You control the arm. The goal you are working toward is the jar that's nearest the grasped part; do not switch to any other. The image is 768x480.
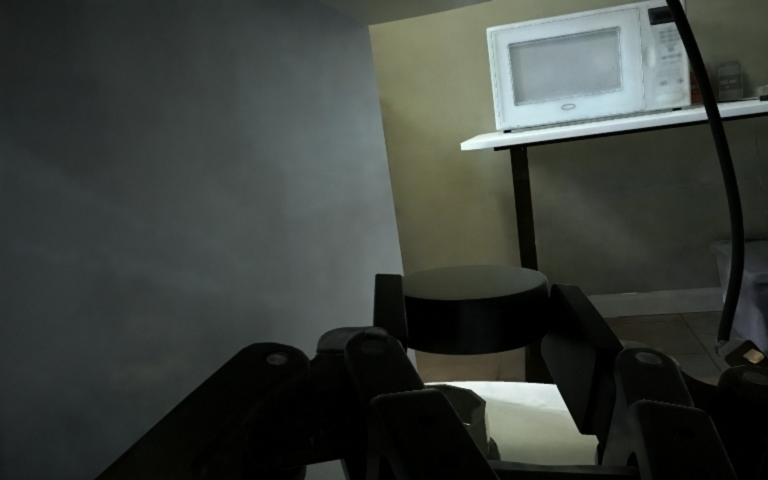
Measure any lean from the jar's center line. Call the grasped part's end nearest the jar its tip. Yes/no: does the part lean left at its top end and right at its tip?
no

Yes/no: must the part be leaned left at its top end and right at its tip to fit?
yes

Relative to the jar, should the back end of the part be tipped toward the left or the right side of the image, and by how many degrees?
Toward the left side, 3.1 degrees

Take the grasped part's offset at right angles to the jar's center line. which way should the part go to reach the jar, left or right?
left

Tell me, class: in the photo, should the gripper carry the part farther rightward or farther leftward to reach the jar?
It should carry it farther leftward.
